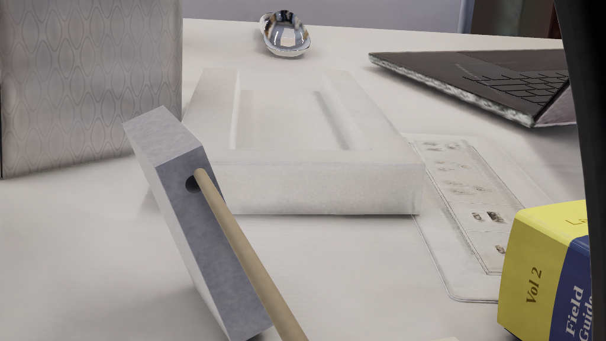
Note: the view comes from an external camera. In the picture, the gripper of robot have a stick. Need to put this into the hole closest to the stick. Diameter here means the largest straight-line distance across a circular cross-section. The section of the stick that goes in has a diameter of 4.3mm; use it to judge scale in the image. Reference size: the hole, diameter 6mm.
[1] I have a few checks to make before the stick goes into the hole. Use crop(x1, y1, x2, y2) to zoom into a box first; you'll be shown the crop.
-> crop(150, 120, 250, 220)
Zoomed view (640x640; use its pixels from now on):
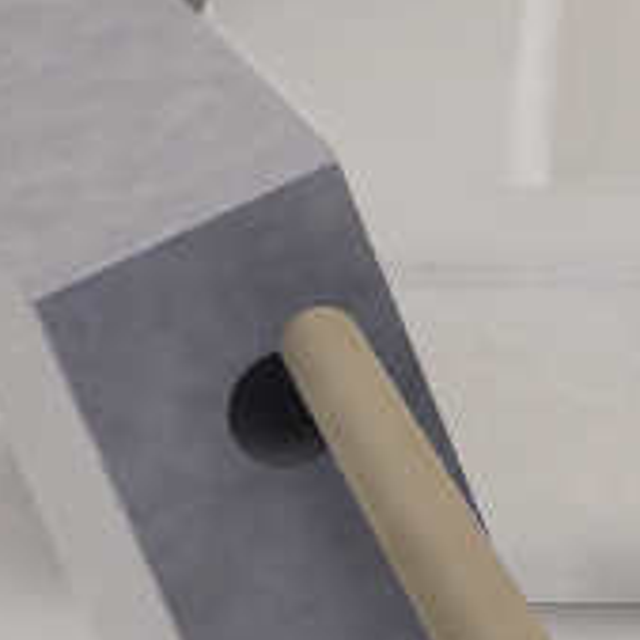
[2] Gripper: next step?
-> Swing the stick's back end 10° up in the image, pivoting on its leading end. Move the stick 0.7 mm left and 4.4 mm down in the image. Then push it straight in.
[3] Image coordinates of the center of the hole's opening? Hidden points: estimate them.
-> [289, 408]
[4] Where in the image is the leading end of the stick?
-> [318, 339]
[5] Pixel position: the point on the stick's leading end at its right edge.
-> [357, 333]
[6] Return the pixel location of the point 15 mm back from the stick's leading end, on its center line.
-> [412, 504]
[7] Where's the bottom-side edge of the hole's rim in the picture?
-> [293, 467]
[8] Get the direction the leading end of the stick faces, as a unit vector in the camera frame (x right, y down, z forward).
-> [-0.38, -0.48, 0.79]
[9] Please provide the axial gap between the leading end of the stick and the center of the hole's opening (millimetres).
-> 3.0 mm
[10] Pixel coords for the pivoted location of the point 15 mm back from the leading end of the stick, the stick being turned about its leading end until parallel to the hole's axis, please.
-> [418, 452]
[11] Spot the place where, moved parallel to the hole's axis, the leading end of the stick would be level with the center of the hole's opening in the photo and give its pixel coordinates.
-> [299, 318]
